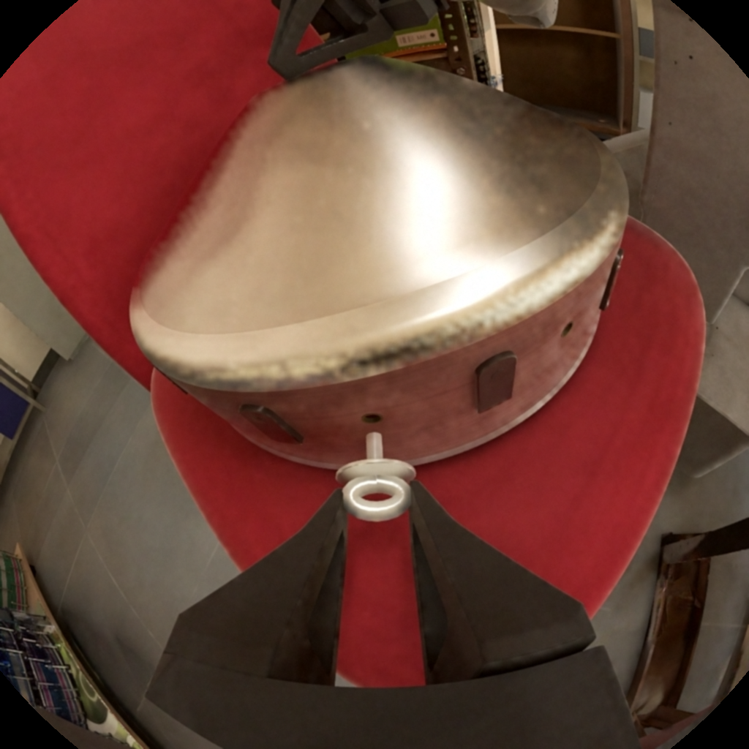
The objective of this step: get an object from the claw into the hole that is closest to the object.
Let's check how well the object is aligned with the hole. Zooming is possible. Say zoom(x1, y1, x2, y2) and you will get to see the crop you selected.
zoom(290, 400, 430, 540)
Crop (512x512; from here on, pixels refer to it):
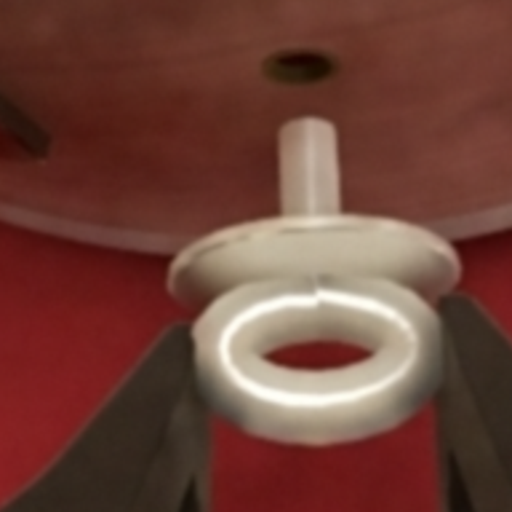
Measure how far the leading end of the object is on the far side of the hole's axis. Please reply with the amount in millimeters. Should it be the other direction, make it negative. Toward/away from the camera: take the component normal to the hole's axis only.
2.9
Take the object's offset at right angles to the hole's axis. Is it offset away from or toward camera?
Away
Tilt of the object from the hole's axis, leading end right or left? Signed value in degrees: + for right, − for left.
1
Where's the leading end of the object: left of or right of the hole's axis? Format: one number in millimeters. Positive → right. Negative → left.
0.2
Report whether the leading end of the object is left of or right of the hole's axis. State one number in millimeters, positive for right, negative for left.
0.2
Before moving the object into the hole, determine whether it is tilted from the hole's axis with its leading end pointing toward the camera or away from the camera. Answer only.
Away
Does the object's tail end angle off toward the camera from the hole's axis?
Yes
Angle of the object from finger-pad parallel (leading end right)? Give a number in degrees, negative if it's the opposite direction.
-2
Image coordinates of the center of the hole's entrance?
[300, 69]
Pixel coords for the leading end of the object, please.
[306, 131]
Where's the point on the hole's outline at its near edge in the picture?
[299, 55]
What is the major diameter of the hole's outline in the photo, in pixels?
63 px
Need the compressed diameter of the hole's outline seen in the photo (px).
28 px
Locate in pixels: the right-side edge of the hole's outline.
[332, 67]
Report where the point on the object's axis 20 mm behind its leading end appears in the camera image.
[316, 321]
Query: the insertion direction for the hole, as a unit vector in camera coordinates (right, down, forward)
[-0.06, -0.83, 0.55]
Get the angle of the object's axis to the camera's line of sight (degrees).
62°
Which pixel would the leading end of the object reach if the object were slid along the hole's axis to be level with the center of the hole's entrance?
[303, 81]
